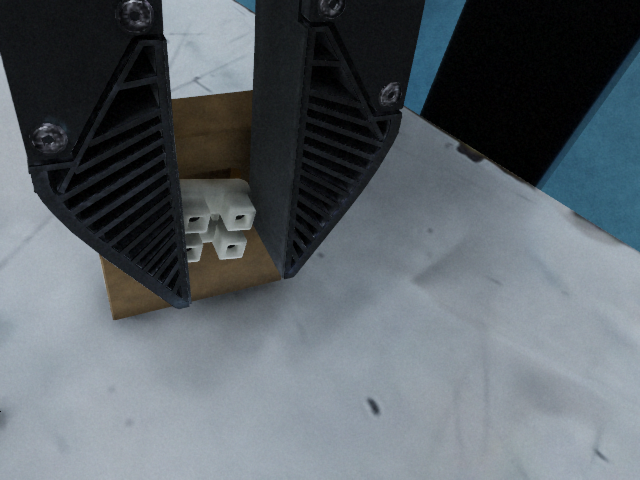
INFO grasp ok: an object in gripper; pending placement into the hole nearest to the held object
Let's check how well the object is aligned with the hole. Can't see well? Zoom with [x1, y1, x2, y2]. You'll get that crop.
[120, 90, 320, 290]
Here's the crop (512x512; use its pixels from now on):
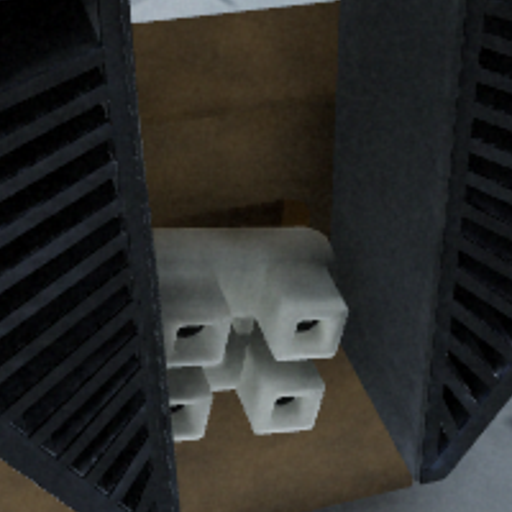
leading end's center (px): (204, 286)
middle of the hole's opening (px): (193, 280)
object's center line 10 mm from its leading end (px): (232, 350)
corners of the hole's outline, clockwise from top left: (68, 234), (312, 195), (299, 318), (78, 361)
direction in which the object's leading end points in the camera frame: [-0.41, -0.68, 0.61]
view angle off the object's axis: 43.8 degrees
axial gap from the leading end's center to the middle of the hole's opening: 3.8 mm
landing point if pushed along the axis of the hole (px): (195, 260)
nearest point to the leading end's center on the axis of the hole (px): (202, 306)
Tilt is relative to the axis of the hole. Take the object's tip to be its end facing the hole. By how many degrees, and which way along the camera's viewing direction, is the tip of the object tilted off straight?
7.2° away from the camera
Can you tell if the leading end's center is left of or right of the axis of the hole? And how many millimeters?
right, 0.9 mm
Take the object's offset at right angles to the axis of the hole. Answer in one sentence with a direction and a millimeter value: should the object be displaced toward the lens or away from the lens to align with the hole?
It should be displaced 3.0 mm away from the lens.
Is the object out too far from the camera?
No
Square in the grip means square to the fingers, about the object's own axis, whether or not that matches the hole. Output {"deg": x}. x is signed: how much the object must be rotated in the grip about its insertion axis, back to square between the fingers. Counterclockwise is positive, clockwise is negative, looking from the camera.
{"deg": 11.1}
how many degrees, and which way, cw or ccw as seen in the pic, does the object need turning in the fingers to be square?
11.1° ccw
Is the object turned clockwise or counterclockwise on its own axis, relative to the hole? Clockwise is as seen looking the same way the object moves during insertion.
clockwise
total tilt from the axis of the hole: 7.6 degrees
